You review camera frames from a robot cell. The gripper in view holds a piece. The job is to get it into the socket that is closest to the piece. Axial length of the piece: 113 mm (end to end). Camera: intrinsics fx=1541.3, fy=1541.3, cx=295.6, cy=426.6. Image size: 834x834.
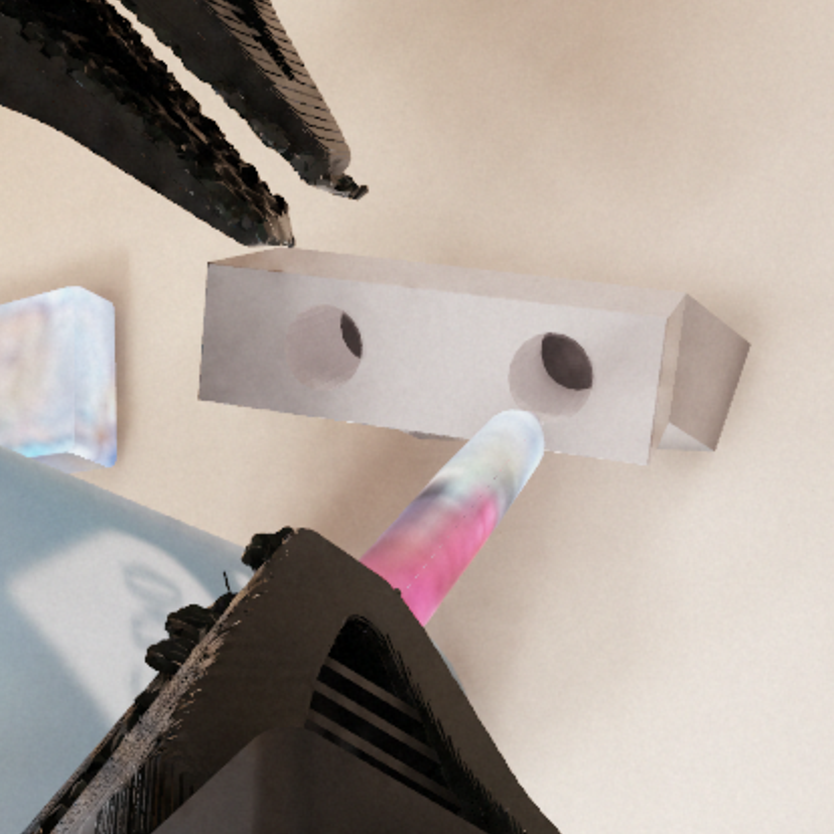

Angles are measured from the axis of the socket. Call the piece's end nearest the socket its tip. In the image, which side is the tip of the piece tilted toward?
Right

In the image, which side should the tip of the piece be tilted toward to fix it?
Left

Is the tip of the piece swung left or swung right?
It's swung right.

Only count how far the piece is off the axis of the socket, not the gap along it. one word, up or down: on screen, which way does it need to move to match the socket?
up

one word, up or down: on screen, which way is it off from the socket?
down

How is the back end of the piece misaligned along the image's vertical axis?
Tilted down

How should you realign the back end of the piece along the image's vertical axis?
Tilt it up

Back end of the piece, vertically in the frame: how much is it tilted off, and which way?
6°, down

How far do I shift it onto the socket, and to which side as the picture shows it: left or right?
3 mm to the right

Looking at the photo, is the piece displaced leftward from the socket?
Yes
